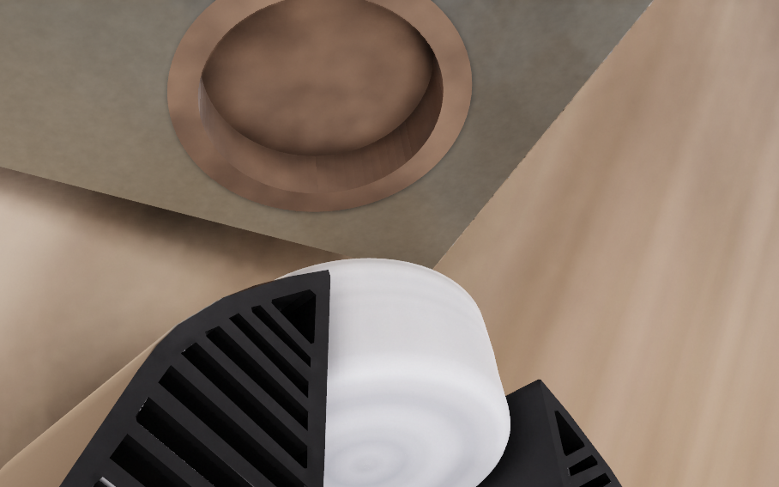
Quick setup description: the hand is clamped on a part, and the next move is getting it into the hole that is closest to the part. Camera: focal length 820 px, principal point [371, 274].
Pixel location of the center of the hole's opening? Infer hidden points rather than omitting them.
[322, 105]

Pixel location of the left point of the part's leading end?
[207, 381]

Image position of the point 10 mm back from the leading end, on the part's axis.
[361, 434]

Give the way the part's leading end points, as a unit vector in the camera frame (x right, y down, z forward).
[-0.16, -0.70, 0.70]

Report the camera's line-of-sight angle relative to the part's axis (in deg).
51.0 degrees

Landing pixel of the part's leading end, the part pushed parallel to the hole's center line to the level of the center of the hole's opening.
[325, 150]

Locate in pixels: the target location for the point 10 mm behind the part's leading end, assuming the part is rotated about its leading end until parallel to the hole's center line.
[356, 439]

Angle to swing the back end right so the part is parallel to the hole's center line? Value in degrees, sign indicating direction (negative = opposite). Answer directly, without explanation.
-3.4

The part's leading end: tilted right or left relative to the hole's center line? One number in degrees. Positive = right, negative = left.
-3.4

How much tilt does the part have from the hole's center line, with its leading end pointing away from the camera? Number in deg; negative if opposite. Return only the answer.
5.0

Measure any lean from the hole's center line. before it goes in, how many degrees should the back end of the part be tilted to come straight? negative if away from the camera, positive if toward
-5.0°

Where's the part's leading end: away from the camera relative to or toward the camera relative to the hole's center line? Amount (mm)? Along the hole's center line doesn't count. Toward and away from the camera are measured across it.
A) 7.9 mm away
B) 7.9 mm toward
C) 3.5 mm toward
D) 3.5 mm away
A

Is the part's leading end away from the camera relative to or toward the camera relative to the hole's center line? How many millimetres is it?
Away, 7.9 mm
